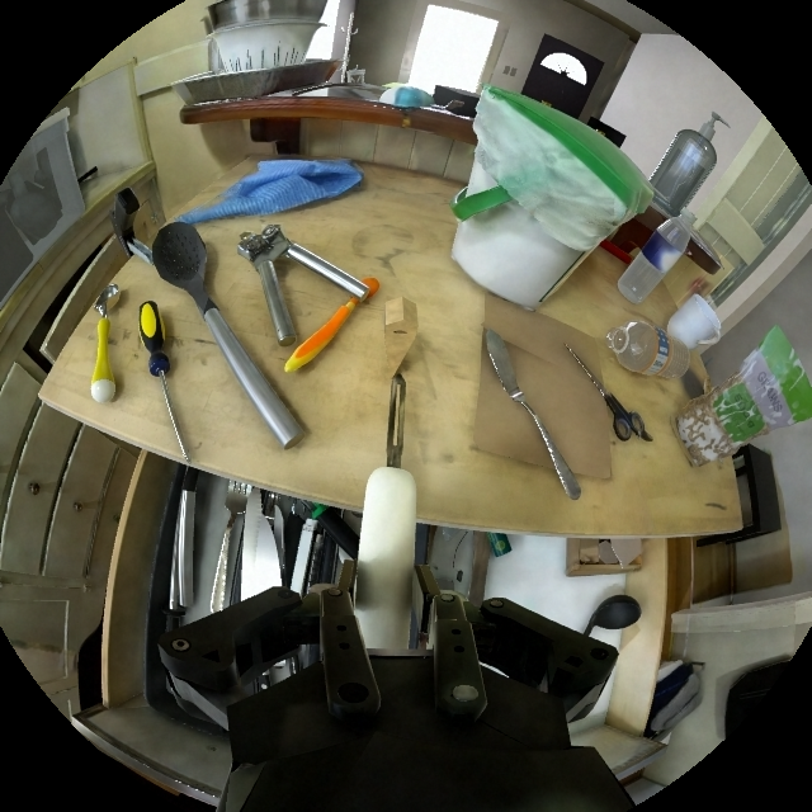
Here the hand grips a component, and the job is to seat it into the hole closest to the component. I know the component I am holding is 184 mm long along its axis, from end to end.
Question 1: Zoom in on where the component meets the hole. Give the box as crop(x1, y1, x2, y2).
crop(330, 320, 460, 450)
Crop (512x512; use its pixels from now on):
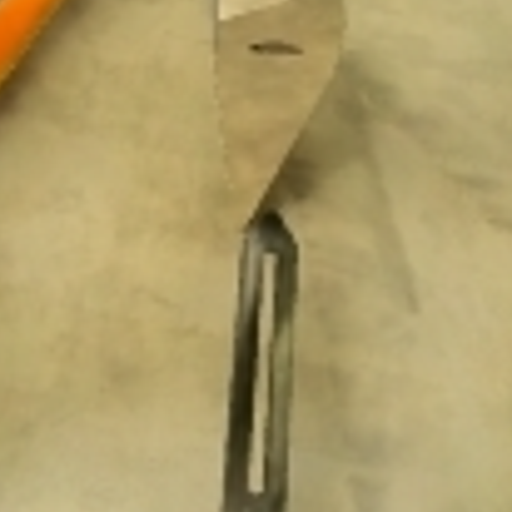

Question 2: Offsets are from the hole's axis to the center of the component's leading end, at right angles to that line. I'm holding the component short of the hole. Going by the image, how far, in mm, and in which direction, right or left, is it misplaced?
2.1 mm, left

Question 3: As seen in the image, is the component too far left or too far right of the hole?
Too far left

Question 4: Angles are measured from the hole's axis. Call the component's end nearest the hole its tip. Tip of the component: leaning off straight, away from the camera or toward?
Away

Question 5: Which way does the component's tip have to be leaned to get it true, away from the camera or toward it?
Toward

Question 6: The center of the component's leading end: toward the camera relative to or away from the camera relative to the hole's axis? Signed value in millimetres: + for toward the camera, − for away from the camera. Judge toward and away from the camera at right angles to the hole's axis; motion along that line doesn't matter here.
-4.5

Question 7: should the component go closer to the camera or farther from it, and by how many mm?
closer to the camera, 4.5 mm

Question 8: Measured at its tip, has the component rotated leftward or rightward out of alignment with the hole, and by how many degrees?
Rightward, 5.8°

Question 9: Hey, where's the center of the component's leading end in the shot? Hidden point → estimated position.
(273, 210)

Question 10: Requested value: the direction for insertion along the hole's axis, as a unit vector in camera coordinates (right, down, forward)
[-0.04, -0.89, 0.46]

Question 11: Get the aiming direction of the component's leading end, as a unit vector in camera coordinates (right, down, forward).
[0.06, -0.85, 0.52]

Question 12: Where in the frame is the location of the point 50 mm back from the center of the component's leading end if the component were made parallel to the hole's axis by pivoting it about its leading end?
(284, 480)

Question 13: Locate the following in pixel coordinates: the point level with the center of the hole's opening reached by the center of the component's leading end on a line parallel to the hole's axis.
(267, 63)
